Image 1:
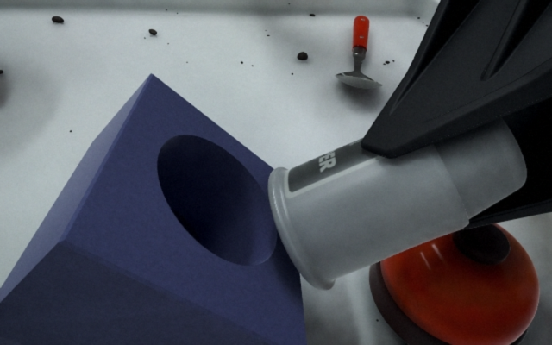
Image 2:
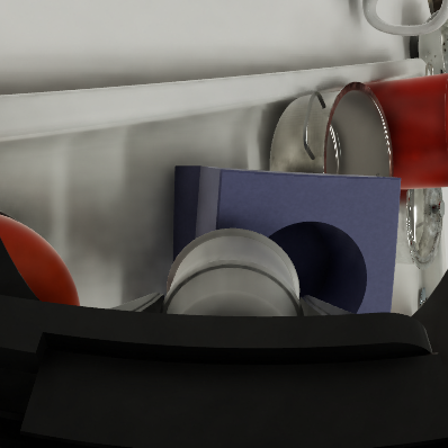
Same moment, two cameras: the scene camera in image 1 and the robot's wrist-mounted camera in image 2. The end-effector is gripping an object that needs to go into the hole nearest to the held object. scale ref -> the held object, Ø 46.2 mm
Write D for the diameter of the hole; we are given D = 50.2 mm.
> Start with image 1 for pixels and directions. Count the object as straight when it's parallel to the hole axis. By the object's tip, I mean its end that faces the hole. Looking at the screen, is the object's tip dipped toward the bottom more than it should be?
No
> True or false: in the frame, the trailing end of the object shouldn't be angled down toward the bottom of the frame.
True
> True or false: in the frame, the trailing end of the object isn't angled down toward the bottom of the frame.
False
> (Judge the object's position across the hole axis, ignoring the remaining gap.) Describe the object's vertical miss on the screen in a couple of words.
Too far down
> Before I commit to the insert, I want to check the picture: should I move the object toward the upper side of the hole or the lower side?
Move it toward the upper side in the picture.
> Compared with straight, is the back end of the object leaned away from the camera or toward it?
Away from the camera
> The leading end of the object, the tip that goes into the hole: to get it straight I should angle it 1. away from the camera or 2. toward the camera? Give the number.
1
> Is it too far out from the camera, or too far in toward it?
Too far out from the camera, 17.4 mm.
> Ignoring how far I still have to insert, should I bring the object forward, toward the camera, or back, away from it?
I should bring it forward.
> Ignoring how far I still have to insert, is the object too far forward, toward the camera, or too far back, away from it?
It's too far back.
